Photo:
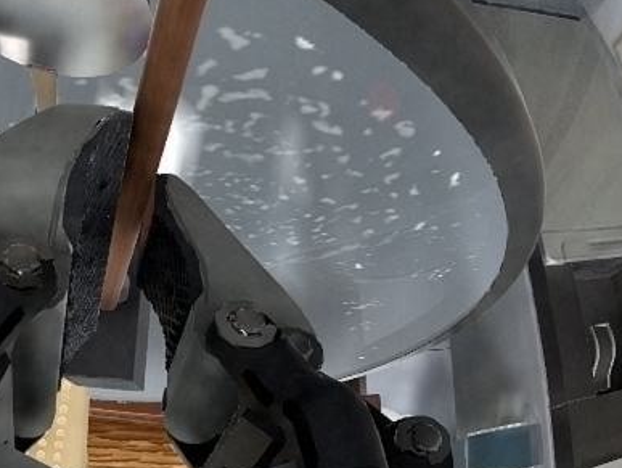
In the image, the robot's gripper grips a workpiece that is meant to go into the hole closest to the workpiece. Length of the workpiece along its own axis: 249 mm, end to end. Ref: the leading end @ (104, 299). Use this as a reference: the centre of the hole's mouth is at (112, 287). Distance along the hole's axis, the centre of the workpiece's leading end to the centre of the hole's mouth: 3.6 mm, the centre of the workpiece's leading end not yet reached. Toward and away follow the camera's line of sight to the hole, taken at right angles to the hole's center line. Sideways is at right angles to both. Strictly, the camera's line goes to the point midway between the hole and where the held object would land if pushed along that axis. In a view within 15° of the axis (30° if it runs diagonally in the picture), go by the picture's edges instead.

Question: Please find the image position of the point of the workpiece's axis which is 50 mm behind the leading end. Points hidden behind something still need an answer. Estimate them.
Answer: (124, 225)
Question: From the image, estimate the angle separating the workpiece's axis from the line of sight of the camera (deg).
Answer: 21°
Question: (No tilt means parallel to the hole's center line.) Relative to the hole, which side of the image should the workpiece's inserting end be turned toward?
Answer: Right
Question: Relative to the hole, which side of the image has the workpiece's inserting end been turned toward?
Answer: Left
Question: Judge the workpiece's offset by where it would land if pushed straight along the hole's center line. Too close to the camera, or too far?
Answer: Too close.
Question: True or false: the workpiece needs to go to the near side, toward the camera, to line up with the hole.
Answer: False
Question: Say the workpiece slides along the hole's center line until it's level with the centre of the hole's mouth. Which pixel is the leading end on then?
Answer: (106, 303)
